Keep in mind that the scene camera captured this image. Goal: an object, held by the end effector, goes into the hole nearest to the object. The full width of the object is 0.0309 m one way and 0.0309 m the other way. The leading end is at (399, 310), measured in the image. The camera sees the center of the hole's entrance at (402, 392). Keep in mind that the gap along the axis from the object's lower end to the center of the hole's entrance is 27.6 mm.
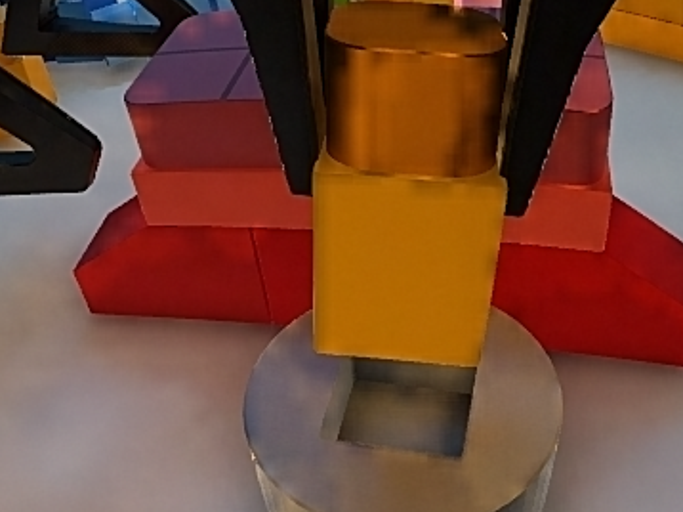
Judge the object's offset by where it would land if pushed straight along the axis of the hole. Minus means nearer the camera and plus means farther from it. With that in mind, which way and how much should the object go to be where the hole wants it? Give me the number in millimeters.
+2 mm
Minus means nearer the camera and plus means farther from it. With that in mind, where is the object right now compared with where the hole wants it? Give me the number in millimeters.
-2 mm
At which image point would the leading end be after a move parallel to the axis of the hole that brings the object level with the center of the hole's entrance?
(403, 400)
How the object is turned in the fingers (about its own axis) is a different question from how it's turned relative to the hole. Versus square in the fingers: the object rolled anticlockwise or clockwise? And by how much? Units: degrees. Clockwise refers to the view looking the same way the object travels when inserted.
Anticlockwise, 2°
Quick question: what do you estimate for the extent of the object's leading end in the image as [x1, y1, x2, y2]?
[313, 261, 479, 368]
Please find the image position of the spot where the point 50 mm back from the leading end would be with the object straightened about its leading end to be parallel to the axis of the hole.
(381, 83)
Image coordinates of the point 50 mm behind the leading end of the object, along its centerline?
(414, 69)
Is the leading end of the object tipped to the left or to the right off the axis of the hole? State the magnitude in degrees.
Left, 6°
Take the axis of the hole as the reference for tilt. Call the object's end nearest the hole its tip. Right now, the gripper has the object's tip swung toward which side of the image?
Left
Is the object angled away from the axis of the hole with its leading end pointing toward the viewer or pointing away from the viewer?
Toward
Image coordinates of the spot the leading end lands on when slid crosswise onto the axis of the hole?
(397, 302)
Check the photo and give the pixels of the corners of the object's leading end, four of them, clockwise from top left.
(329, 261), (473, 273), (479, 368), (313, 353)
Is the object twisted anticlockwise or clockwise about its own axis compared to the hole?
Anticlockwise
